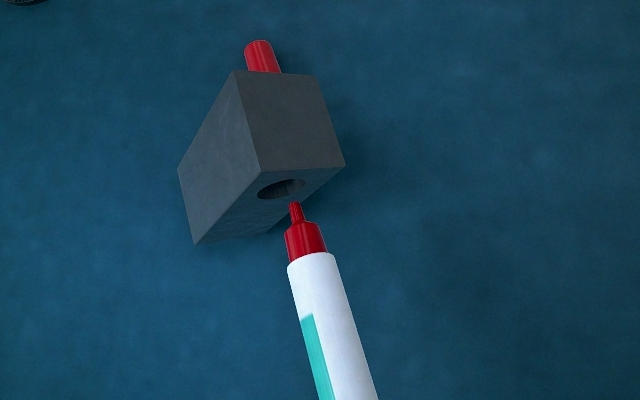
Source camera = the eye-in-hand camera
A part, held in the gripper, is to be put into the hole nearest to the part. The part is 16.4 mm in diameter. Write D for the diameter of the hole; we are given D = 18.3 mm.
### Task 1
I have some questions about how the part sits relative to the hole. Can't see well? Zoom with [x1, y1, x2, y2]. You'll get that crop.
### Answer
[130, 140, 370, 380]
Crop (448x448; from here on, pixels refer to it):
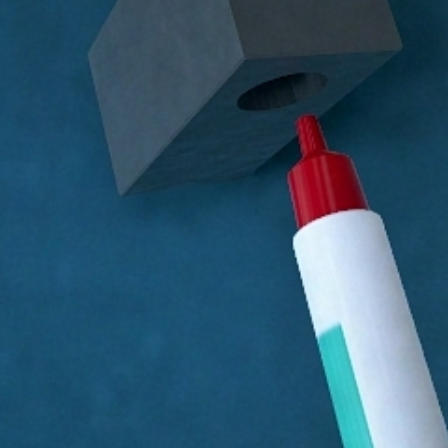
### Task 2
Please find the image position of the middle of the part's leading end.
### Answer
(306, 119)
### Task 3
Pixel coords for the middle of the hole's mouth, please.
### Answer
(282, 92)
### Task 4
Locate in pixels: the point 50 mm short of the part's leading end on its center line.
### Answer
(378, 378)
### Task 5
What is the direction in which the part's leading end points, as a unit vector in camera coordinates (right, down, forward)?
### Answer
[-0.26, -0.85, 0.46]
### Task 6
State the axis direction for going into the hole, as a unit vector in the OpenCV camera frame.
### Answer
[-0.29, -0.92, 0.27]
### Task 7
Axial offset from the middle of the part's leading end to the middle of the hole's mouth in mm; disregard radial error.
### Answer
6.5 mm
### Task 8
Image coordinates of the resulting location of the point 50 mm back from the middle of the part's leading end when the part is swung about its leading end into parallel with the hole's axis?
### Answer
(383, 382)
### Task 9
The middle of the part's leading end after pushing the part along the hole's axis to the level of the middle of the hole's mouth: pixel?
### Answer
(297, 88)
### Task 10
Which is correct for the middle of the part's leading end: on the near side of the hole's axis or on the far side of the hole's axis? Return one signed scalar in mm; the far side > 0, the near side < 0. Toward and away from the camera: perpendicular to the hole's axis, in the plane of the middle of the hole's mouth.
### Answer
+0.1
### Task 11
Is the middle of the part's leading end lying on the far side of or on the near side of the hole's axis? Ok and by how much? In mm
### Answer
Far side, 0.1 mm
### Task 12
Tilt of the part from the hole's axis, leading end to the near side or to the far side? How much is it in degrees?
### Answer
Far side, 12 degrees
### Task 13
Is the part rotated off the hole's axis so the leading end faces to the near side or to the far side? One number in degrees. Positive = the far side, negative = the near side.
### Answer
+12
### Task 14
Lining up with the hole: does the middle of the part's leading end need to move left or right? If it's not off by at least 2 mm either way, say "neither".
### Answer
Left
